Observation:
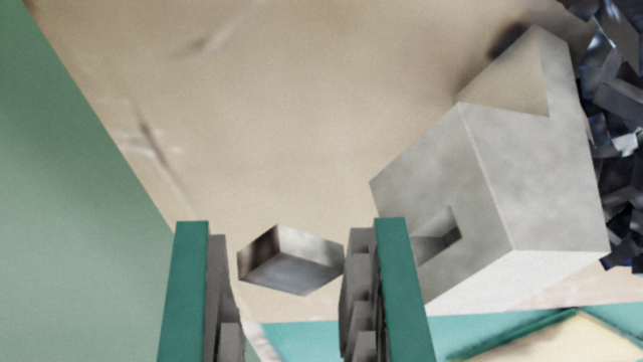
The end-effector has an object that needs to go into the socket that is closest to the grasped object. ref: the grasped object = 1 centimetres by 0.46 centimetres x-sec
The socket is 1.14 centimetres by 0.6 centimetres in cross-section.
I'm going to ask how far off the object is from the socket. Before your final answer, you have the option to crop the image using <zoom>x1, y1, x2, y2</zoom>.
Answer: <zoom>220, 22, 560, 362</zoom>
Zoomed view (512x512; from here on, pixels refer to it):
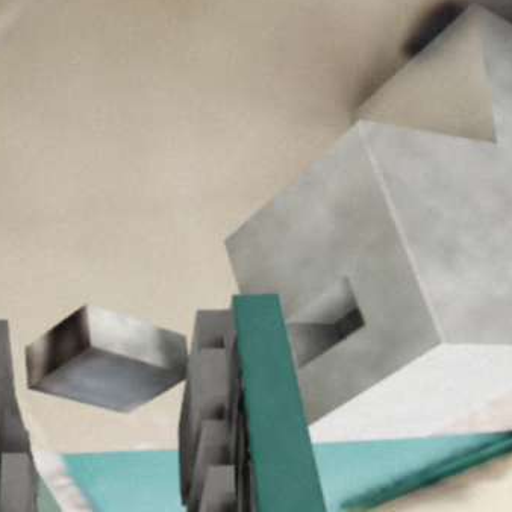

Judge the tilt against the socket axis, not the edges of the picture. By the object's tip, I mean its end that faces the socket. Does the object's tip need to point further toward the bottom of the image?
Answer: No

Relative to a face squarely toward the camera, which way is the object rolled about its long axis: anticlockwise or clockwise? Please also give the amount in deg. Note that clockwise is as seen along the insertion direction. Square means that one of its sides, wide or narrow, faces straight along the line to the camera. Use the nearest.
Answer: Anticlockwise, 34.9°

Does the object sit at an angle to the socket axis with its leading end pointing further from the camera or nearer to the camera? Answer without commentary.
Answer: Further

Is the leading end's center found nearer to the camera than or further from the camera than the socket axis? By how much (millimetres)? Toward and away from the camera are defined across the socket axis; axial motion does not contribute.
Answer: Further, 4.9 mm

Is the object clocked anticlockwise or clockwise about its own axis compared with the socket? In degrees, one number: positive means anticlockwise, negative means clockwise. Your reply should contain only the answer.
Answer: 0.9
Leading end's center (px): (156, 375)
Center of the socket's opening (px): (322, 323)
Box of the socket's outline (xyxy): [284, 274, 365, 369]
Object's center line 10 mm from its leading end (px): (80, 353)
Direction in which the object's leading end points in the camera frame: [0.74, 0.29, 0.60]

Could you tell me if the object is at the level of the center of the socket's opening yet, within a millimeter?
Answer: No
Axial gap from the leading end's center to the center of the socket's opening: 18.9 mm
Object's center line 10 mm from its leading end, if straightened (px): (73, 375)
